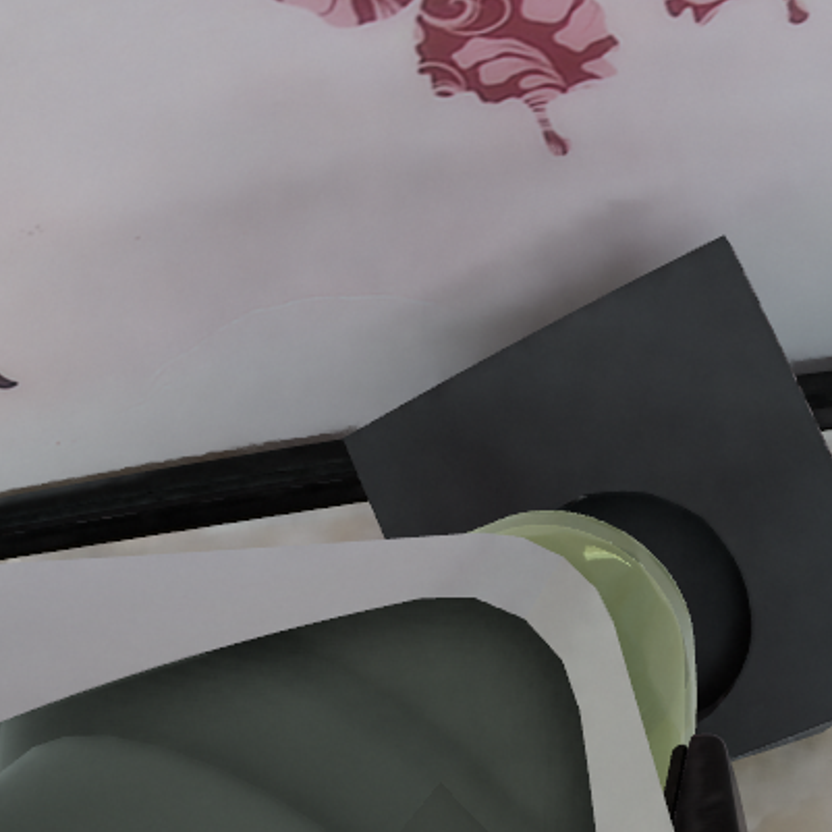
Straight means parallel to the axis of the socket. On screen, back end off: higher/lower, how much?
Lower, 12°

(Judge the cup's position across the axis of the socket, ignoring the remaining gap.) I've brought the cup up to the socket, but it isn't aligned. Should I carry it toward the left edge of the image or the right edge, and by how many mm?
The right edge, 7.6 mm

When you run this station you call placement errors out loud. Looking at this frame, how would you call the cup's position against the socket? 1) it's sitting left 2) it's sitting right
1

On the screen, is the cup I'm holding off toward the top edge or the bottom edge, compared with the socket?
top
